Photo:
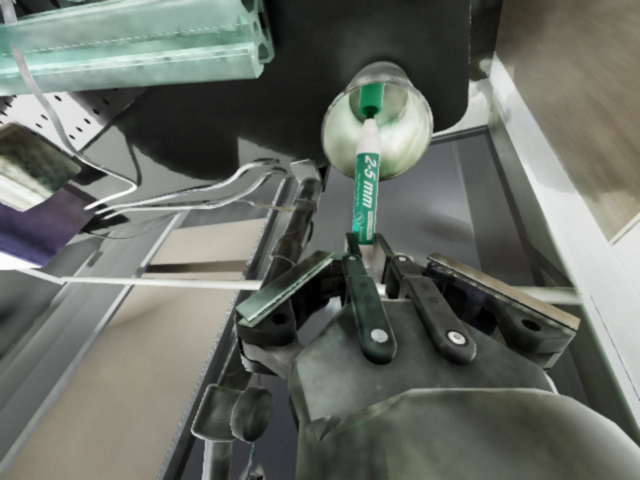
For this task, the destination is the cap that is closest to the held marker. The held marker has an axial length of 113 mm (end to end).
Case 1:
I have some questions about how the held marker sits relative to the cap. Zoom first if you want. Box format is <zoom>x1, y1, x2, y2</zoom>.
<zoom>320, 70, 420, 170</zoom>
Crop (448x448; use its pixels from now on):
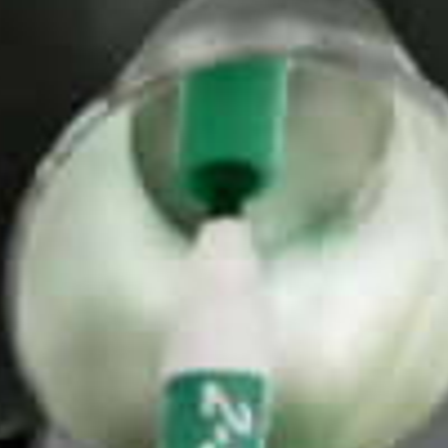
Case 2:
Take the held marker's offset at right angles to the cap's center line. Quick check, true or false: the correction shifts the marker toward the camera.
False
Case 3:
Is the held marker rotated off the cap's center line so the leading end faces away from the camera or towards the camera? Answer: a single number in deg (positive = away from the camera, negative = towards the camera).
-7
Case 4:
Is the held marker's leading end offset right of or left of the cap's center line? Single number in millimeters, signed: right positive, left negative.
-0.2
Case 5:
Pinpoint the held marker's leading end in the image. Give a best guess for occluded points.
[223, 184]
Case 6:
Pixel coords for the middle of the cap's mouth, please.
[224, 181]
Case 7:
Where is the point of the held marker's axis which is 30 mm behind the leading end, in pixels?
[211, 379]
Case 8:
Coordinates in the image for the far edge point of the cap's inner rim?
[222, 203]
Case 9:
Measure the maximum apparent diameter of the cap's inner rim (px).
77 px
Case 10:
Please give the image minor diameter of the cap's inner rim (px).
44 px
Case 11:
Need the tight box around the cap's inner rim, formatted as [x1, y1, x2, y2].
[186, 158, 263, 203]
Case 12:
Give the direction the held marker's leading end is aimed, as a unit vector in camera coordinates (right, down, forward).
[0.04, -0.99, -0.12]
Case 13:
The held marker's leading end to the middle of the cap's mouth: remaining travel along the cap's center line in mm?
2.7 mm
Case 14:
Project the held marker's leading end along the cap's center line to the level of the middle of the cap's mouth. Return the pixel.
[224, 167]
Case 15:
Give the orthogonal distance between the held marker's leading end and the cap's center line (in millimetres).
4.0 mm
